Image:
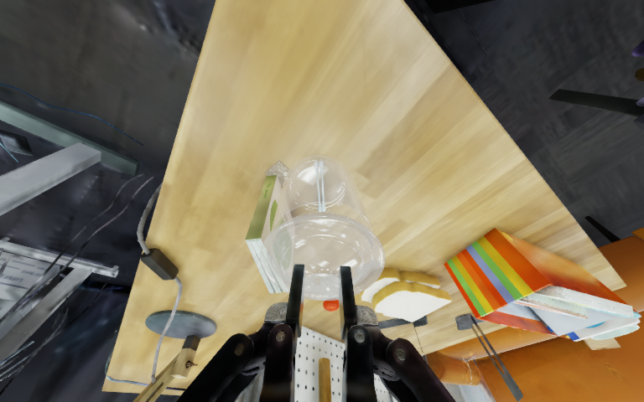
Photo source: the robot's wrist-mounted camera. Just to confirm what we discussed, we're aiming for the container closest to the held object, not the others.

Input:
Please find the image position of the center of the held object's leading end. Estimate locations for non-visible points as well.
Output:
(322, 253)
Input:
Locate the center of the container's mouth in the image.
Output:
(322, 241)
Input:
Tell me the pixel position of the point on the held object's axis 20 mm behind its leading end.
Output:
(321, 274)
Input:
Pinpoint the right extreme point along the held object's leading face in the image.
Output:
(375, 252)
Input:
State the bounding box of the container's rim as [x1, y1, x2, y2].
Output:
[272, 202, 371, 269]
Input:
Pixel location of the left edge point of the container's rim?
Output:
(272, 243)
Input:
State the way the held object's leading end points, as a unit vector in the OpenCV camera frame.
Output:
[0.02, -0.54, 0.84]
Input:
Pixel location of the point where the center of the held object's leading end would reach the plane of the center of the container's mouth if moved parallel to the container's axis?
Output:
(321, 237)
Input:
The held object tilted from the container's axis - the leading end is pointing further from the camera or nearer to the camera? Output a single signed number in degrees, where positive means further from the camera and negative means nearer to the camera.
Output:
6
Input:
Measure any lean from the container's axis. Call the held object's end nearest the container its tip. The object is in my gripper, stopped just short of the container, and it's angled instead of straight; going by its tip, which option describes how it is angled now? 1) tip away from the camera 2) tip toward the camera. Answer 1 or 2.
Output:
1
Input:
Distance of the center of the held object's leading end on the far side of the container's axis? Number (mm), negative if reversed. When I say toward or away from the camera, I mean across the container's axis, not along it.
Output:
-4.8
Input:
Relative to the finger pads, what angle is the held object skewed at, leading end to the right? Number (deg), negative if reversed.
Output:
0
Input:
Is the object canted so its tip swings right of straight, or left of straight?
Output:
Right
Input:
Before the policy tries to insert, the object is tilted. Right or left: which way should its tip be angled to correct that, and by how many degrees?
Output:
Left, 3 degrees
